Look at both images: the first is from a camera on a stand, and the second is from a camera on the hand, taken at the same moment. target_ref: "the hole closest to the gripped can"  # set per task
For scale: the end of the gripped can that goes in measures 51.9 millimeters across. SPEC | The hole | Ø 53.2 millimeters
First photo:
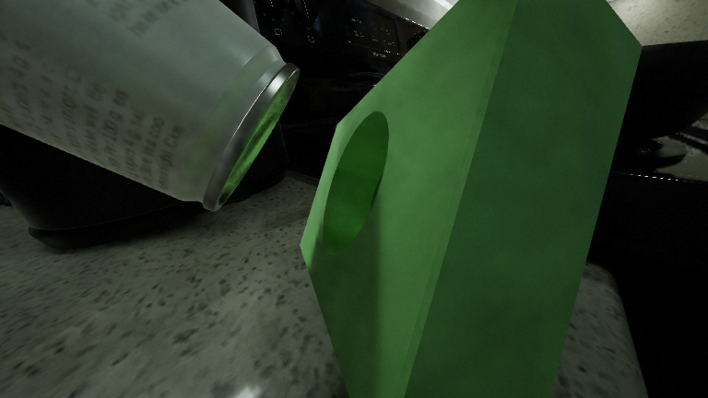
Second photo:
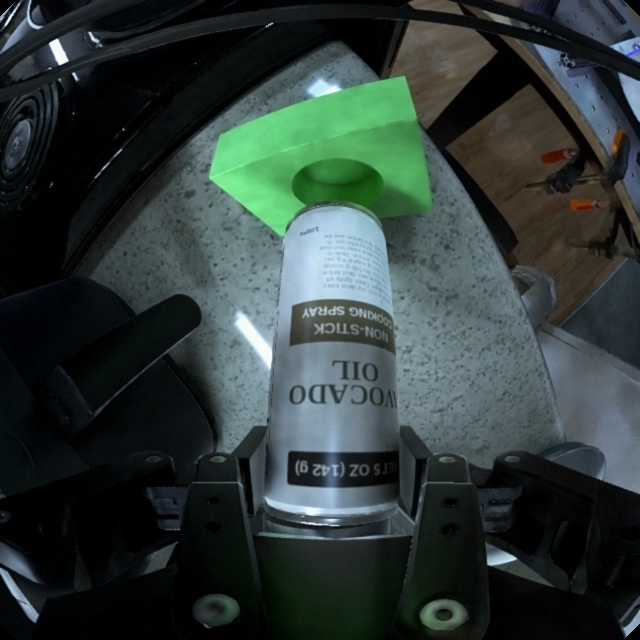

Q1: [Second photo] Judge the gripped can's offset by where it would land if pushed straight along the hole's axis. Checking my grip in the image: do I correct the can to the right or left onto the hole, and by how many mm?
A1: Right, 2.2 mm
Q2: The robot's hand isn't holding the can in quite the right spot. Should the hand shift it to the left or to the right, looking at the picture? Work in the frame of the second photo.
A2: It should shift it to the right.
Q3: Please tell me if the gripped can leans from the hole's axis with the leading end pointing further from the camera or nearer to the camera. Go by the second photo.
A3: further
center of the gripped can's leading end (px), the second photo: (334, 235)
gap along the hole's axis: 32.4 mm
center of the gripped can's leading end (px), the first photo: (259, 142)
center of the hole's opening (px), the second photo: (338, 188)
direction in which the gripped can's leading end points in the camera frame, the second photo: [0.02, -0.91, 0.41]
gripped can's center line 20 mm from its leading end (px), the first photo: (192, 101)
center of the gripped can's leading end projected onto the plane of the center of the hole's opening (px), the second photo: (334, 185)
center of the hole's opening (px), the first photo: (348, 182)
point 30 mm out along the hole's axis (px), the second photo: (338, 233)
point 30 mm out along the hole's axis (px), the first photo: (264, 153)
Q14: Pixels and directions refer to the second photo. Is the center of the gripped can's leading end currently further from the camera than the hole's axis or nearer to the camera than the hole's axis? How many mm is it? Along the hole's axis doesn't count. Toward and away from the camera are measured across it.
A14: 2.6 mm nearer
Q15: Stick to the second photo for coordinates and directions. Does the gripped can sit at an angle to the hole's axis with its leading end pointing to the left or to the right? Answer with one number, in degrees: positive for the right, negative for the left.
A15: -0.1
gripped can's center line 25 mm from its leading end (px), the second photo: (334, 275)
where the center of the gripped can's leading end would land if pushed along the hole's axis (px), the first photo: (349, 174)
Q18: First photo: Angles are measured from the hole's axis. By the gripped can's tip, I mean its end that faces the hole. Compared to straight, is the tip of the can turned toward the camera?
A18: No
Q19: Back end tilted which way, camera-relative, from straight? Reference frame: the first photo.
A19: Toward the camera.
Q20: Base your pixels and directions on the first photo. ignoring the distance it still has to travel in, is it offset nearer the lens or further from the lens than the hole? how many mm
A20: further from the lens, 1.6 mm
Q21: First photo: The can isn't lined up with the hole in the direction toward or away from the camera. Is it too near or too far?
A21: Too far
